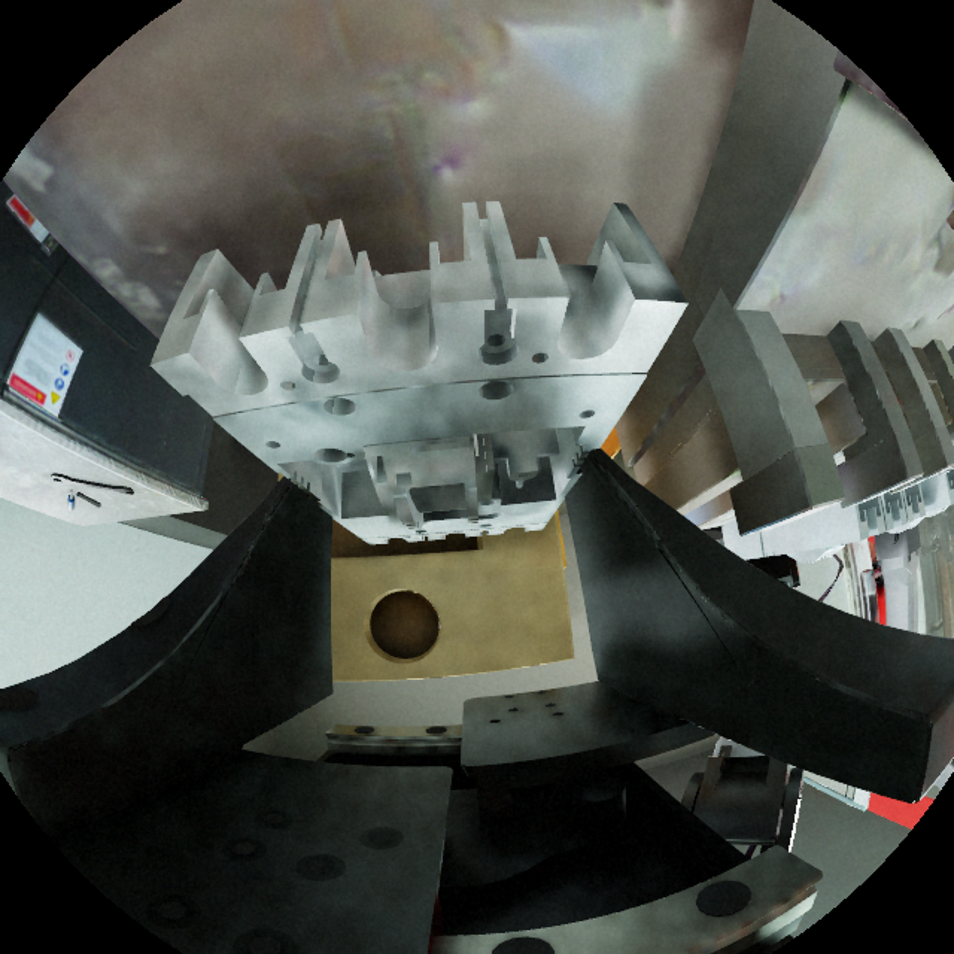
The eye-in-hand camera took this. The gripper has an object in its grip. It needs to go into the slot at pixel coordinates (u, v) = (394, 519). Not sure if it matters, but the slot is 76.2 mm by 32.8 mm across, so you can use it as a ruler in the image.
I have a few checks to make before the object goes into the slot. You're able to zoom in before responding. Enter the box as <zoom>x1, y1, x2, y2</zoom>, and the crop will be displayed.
<zoom>160, 200, 630, 670</zoom>
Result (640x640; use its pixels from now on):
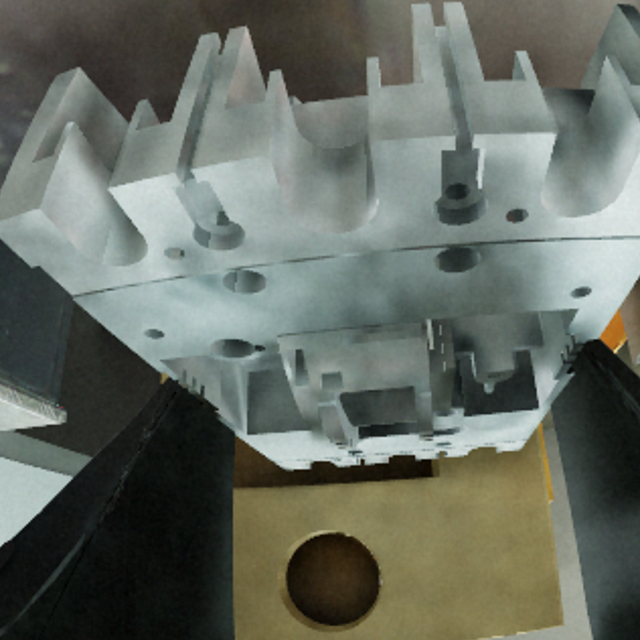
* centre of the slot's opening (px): [319, 435]
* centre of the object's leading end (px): [398, 414]
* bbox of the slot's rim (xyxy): [208, 381, 439, 489]
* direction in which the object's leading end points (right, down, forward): [0.00, 0.35, 0.94]
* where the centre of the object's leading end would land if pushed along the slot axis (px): [397, 418]
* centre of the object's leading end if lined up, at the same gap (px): [318, 431]
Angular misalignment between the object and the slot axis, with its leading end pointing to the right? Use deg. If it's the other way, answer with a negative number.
7
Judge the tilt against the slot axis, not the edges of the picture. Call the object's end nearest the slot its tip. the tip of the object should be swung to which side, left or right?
left
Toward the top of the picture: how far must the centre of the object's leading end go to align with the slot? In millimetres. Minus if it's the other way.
-7
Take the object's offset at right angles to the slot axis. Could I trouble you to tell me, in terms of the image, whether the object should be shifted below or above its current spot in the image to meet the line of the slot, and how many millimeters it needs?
Below, 7 mm
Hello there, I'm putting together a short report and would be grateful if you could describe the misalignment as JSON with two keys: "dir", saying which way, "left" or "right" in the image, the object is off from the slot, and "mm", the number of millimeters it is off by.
{"dir": "right", "mm": 25}
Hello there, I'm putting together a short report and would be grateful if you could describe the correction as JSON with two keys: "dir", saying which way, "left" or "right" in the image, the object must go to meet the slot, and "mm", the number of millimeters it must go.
{"dir": "left", "mm": 25}
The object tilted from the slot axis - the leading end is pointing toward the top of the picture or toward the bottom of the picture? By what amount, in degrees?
1 deg down
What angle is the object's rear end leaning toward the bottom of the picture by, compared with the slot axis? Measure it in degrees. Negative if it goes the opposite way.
-1
